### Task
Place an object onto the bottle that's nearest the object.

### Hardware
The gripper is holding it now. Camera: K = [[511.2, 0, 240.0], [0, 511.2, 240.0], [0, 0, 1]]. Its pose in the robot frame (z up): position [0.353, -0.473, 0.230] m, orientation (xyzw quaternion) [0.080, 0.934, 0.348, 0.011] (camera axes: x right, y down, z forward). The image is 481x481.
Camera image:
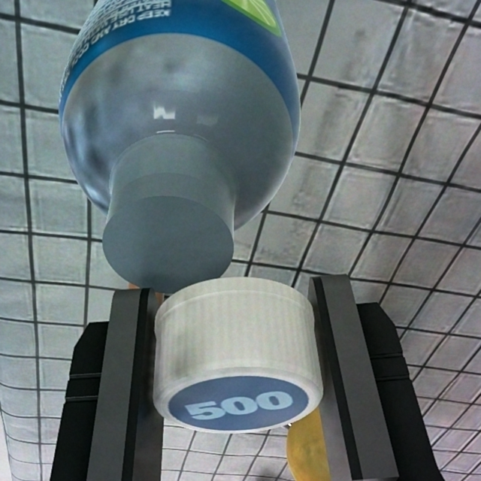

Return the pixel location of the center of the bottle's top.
(168, 248)

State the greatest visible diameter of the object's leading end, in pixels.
159

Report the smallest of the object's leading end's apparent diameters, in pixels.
82

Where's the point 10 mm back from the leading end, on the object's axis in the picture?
(237, 368)

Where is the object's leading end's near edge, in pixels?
(241, 275)

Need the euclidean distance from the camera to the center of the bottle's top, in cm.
9.9 cm

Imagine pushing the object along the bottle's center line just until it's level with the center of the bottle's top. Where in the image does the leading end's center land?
(234, 294)

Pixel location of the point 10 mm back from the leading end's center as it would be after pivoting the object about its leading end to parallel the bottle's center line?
(236, 364)

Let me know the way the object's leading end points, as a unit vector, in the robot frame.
[-0.01, -0.17, -0.99]

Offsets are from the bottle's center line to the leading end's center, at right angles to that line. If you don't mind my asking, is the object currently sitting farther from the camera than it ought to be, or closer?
farther

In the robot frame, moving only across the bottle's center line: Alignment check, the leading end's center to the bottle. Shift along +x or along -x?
+x

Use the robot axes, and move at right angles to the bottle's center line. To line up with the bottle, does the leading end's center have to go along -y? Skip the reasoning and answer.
Yes

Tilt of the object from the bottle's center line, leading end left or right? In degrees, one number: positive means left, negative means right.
1.4

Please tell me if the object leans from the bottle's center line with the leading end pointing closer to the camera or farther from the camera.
Closer

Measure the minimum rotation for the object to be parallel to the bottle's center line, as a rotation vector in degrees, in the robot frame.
[10, -1, 0]

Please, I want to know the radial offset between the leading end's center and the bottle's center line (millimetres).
18.1
